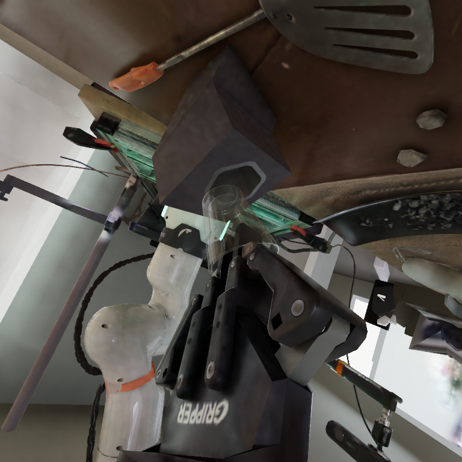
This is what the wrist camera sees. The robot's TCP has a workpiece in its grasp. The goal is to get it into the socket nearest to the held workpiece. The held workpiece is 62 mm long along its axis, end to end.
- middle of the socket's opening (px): (235, 185)
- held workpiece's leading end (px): (221, 198)
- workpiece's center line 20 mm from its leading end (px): (228, 216)
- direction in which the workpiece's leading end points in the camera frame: [-0.29, -0.82, 0.50]
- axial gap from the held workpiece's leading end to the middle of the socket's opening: 3.5 mm
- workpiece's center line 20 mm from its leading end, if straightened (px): (228, 217)
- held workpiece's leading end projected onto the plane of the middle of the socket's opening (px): (220, 195)

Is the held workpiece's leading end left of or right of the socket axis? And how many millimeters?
left, 14.8 mm

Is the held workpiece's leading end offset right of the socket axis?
no

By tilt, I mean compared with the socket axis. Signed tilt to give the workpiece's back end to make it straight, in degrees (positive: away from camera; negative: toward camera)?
+4°

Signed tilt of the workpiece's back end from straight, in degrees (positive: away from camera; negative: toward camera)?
-4°

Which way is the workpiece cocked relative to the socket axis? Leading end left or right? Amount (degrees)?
left, 1 degree

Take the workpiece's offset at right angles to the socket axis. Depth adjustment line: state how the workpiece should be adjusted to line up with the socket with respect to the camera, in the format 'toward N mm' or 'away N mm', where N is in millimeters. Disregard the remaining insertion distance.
toward 6.1 mm

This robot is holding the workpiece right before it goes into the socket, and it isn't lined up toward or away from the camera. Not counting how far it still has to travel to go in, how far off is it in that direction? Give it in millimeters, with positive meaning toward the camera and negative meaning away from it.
-6.1 mm
